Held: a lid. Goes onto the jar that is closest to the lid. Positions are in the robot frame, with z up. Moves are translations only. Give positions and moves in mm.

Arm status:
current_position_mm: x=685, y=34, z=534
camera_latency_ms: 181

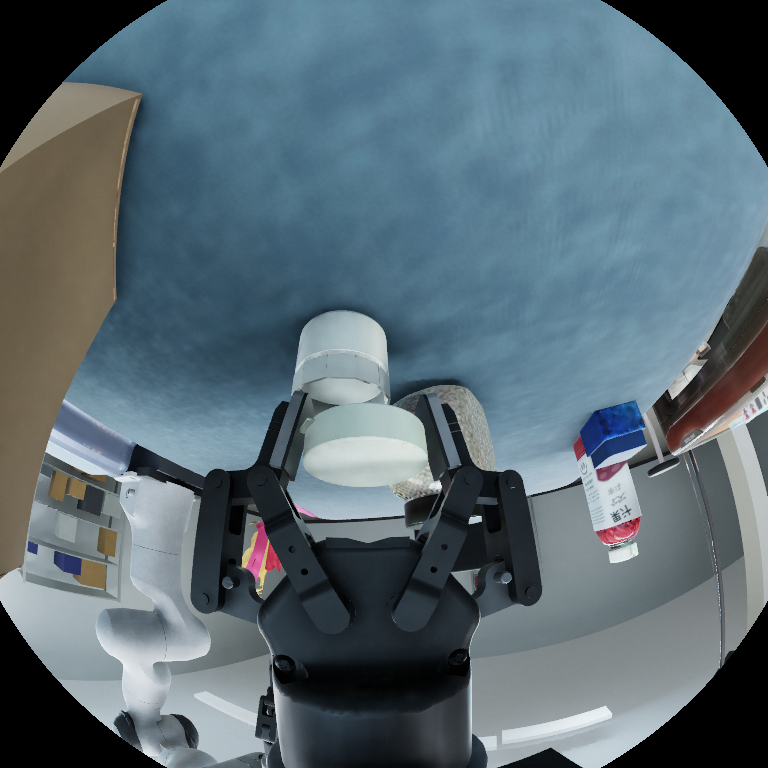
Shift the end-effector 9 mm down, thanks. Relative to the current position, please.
x=0, y=0, z=-9

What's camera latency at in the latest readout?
181 ms

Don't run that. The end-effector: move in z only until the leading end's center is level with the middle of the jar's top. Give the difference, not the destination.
x=0, y=0, z=-22
